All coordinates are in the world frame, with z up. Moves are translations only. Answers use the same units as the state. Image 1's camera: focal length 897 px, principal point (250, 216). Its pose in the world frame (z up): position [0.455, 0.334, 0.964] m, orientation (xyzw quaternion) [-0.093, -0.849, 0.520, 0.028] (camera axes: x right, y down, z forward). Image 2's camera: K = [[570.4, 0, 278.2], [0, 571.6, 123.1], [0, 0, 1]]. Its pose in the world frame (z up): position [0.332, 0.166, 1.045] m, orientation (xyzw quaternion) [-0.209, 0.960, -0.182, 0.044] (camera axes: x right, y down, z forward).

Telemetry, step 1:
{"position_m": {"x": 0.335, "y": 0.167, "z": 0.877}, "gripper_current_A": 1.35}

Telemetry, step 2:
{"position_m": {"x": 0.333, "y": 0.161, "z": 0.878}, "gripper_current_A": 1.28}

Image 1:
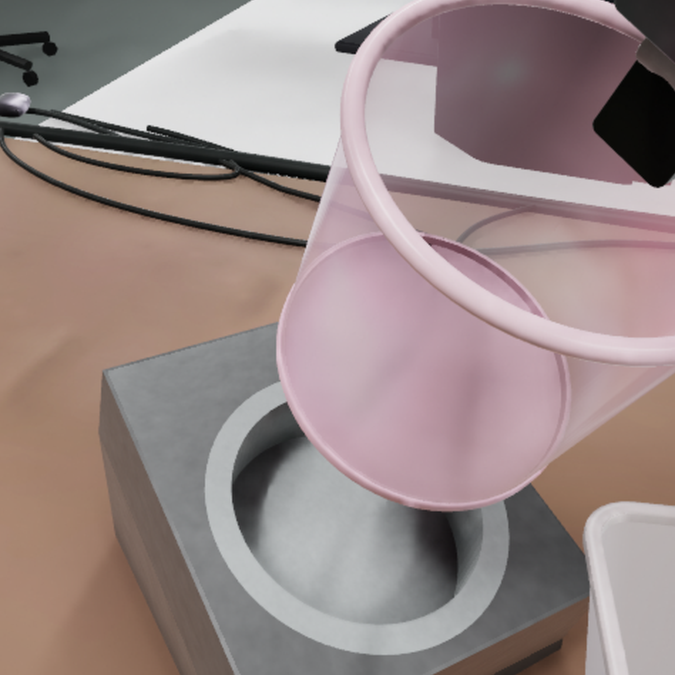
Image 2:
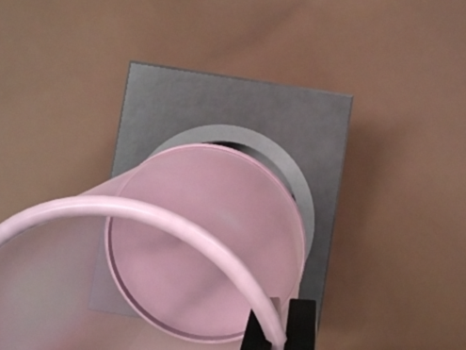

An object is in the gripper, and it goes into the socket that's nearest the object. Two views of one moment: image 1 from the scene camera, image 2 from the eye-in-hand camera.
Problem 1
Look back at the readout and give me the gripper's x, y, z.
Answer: {"x": 0.333, "y": 0.161, "z": 0.878}
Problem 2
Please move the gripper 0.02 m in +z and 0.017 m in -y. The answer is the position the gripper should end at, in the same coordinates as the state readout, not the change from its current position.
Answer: {"x": 0.333, "y": 0.144, "z": 0.898}
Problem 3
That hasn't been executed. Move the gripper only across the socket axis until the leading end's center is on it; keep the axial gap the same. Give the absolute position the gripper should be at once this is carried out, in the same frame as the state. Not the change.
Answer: {"x": 0.335, "y": 0.160, "z": 0.878}
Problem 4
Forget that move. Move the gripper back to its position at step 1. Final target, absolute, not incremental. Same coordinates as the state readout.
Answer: {"x": 0.335, "y": 0.167, "z": 0.877}
